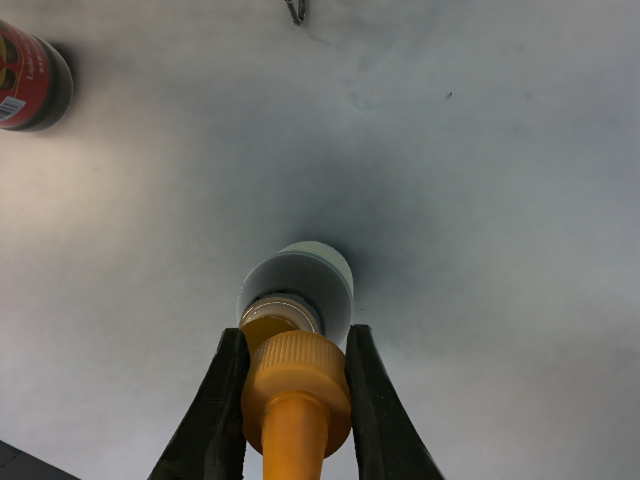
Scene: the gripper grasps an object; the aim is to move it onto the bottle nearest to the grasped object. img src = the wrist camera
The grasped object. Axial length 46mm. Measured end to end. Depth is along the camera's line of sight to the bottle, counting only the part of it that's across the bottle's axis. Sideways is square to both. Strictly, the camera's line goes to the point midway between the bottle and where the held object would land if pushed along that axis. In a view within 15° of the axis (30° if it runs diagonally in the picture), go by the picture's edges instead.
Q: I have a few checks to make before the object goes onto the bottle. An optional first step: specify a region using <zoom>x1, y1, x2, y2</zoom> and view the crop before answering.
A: <zoom>170, 220, 430, 480</zoom>
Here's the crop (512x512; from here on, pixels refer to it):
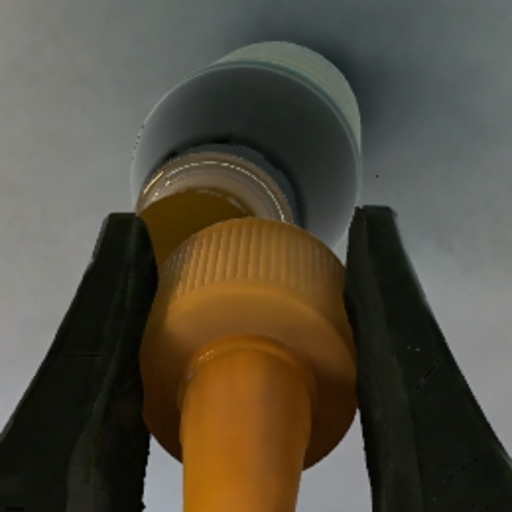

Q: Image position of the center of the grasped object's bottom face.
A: (254, 309)

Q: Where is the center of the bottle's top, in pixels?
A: (193, 265)

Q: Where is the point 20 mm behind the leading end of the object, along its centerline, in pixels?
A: (247, 394)

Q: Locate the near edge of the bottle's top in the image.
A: (223, 197)

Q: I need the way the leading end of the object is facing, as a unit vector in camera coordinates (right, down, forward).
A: [0.00, -0.25, 0.97]

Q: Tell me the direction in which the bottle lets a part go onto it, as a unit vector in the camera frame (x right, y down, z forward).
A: [0.07, -0.07, 1.00]

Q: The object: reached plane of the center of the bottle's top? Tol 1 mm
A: no

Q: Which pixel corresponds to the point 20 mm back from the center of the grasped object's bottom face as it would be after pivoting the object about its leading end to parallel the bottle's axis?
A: (236, 366)

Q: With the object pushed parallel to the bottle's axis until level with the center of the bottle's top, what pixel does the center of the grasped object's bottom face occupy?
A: (264, 278)

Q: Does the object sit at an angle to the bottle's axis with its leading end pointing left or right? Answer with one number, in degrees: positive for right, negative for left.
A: -8.3

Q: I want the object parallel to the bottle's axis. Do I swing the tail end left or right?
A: left

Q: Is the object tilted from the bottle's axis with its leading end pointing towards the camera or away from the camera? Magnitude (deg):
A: 8.3 degrees towards

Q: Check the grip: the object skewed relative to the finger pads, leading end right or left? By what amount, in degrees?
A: 1.0 degrees right
